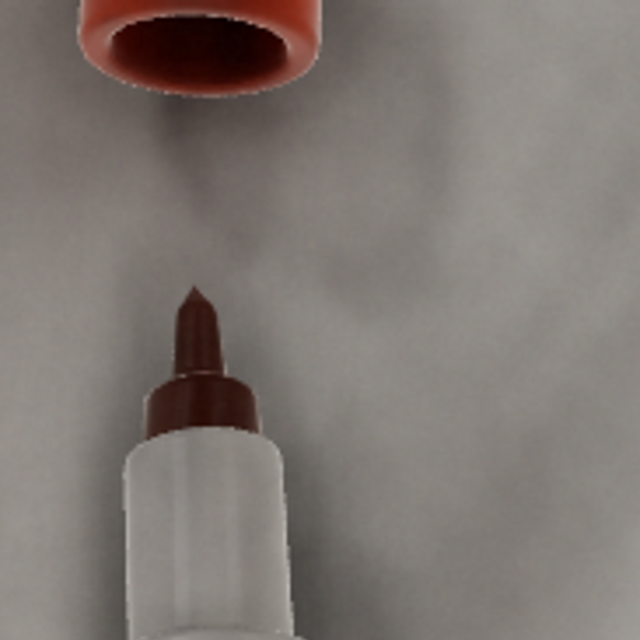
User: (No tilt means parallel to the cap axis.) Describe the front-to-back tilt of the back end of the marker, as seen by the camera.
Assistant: Leaning toward the camera

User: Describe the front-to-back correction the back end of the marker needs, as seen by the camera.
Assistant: Leaning away from the camera

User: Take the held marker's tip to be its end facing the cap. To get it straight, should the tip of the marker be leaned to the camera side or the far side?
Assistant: Lean it 13° to the camera side.

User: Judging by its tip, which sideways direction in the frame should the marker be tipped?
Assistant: Right

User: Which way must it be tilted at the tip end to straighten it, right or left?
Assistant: right

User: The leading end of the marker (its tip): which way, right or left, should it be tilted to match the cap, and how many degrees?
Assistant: Right, 5°
